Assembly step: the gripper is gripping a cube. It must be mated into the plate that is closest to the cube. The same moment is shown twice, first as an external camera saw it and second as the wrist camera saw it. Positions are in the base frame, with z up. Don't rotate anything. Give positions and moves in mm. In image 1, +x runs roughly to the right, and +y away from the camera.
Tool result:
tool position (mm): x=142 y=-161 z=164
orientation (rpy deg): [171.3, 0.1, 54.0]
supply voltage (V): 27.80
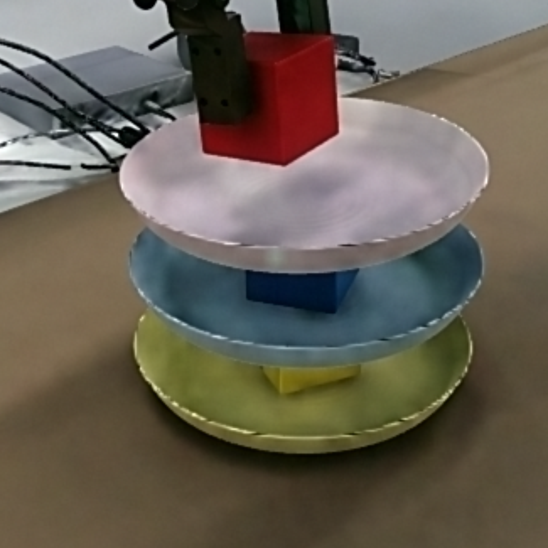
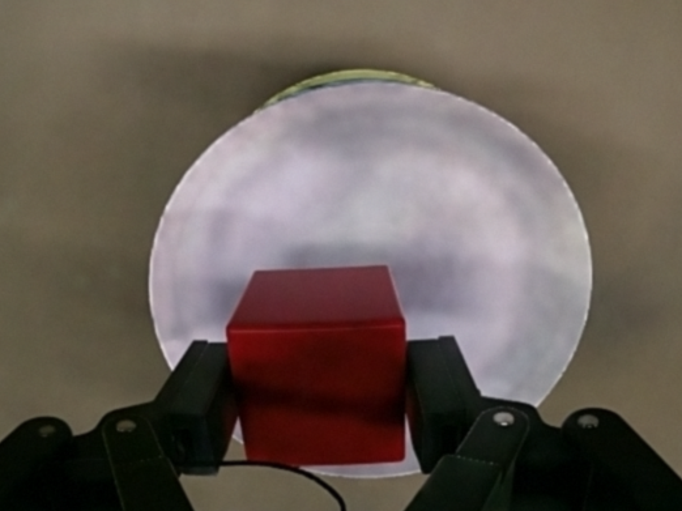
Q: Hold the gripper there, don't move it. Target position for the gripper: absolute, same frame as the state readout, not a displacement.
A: x=142 y=-161 z=164
